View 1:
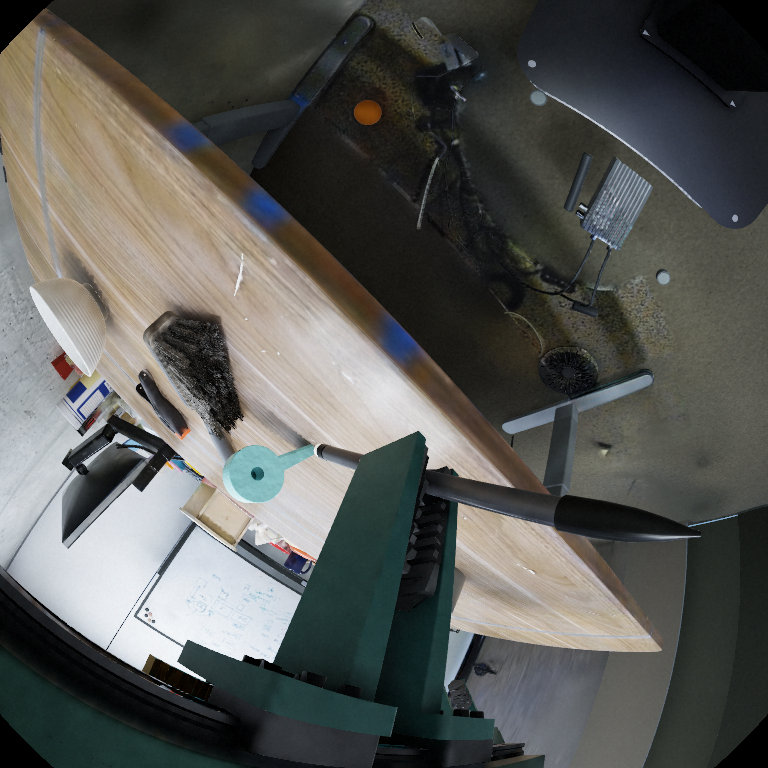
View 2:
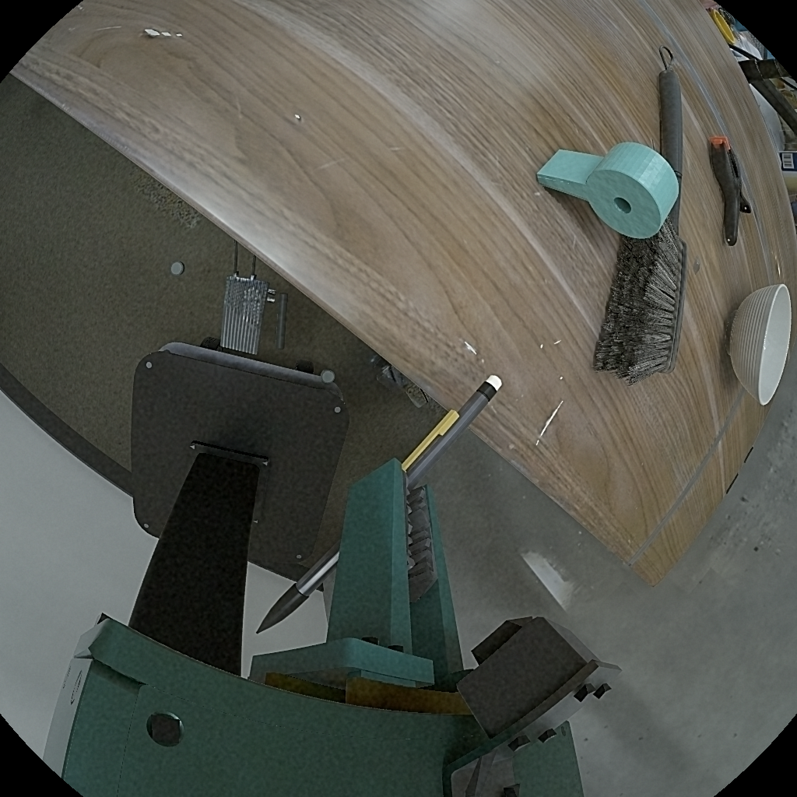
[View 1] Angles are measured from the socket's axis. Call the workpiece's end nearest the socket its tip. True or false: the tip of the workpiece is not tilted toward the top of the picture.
False
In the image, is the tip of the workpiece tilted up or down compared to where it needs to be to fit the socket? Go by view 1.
up
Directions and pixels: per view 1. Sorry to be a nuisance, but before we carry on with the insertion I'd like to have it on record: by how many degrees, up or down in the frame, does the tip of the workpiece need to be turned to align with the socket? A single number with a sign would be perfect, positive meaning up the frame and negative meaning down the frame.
-16°
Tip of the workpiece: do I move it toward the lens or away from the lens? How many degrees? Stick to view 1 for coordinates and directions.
Toward the lens, 5°
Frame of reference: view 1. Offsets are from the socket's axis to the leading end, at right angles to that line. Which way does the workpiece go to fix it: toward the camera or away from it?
Away from the camera, 1.5 mm.
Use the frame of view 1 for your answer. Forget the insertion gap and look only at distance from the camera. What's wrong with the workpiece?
Too close to the camera.
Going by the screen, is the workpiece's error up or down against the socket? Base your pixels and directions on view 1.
The error is up on the screen.
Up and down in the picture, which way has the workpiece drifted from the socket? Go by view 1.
Up
